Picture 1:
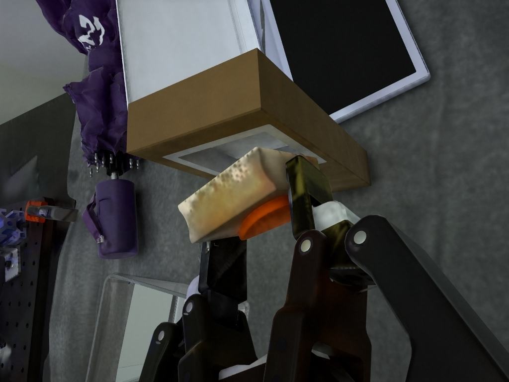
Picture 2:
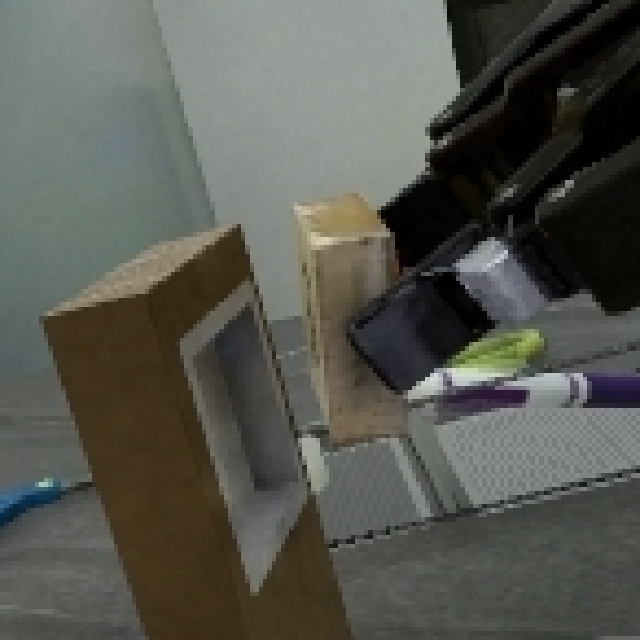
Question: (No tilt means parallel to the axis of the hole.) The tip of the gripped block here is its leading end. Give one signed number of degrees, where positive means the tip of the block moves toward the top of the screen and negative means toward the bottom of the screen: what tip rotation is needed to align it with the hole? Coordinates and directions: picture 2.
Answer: -2
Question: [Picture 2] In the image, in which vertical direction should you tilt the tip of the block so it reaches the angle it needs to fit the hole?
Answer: Down
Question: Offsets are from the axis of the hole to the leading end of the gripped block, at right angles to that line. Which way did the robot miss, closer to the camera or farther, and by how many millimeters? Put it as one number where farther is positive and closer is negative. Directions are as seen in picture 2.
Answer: +7.3 mm
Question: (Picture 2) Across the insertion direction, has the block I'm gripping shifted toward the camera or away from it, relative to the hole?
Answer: It has shifted away from the camera.
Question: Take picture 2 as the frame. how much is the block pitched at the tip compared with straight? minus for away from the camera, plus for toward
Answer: +20°
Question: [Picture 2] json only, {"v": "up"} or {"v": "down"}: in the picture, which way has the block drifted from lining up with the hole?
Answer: {"v": "up"}
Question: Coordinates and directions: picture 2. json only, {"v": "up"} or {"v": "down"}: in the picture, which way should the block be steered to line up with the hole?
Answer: {"v": "down"}
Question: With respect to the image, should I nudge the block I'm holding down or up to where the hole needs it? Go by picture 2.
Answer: down
